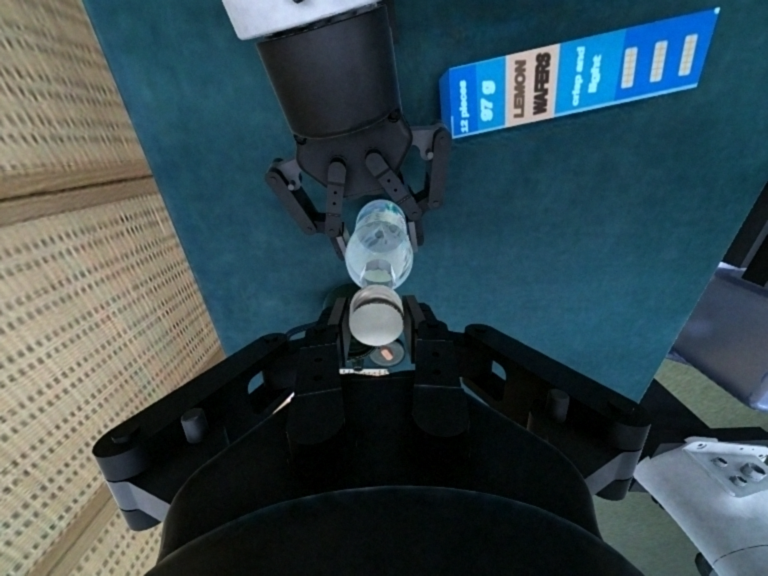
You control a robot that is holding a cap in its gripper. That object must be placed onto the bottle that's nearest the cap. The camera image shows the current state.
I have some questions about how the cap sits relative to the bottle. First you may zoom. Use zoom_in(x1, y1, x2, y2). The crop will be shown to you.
zoom_in(330, 240, 430, 340)
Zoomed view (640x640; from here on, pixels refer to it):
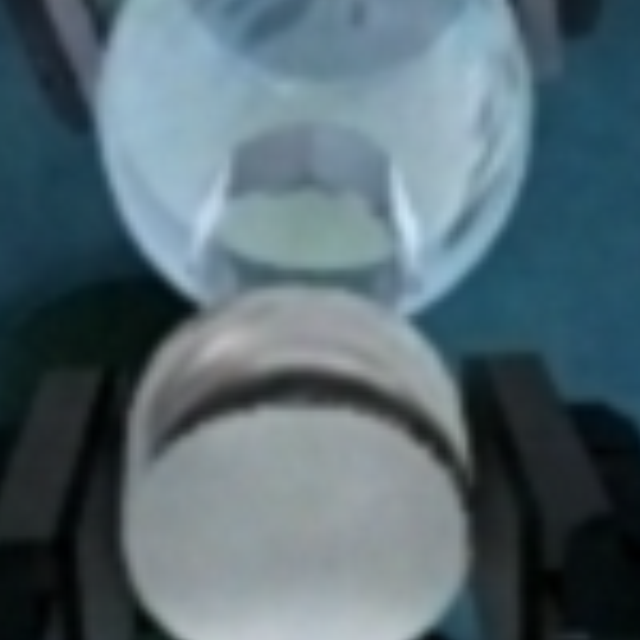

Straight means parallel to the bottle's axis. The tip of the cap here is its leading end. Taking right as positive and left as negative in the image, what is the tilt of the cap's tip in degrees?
-3°

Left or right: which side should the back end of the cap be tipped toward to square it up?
Left
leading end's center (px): (295, 423)
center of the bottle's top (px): (305, 282)
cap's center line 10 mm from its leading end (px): (298, 485)
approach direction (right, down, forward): [0.01, -0.48, 0.88]
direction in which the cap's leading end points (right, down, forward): [-0.05, -0.49, 0.87]
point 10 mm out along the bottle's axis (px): (302, 326)
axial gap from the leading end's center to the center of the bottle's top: 31.5 mm
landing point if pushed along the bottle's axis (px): (305, 269)
